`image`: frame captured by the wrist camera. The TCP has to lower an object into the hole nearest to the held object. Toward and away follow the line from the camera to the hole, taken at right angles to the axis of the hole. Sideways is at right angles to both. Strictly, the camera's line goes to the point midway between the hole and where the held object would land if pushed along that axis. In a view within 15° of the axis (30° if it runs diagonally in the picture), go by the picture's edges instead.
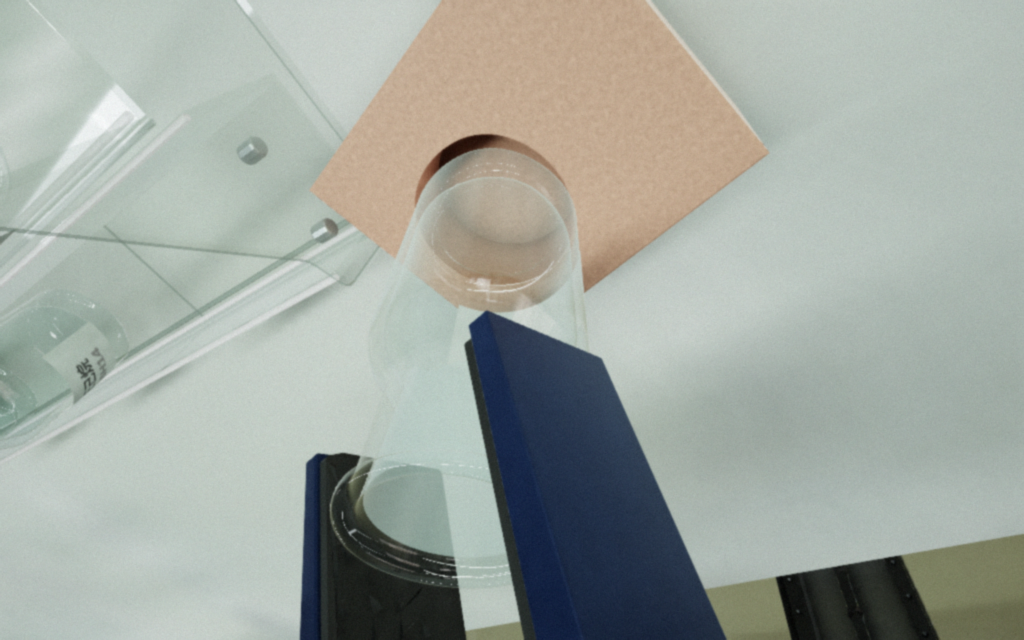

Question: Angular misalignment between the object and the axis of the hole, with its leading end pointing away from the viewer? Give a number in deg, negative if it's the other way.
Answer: -1
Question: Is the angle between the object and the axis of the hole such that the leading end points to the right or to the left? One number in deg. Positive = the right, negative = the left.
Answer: -6
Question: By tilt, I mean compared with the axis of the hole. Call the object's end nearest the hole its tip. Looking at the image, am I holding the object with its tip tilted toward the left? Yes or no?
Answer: Yes
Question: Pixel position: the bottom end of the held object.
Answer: (496, 224)
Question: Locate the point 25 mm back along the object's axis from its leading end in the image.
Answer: (488, 276)
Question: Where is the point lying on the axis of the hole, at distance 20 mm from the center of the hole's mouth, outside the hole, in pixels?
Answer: (478, 251)
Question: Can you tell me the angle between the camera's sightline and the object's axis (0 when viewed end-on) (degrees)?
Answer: 30
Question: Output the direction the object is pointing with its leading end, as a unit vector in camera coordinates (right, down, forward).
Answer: [0.05, -0.64, 0.77]
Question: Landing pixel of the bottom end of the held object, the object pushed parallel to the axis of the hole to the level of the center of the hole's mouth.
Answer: (499, 217)
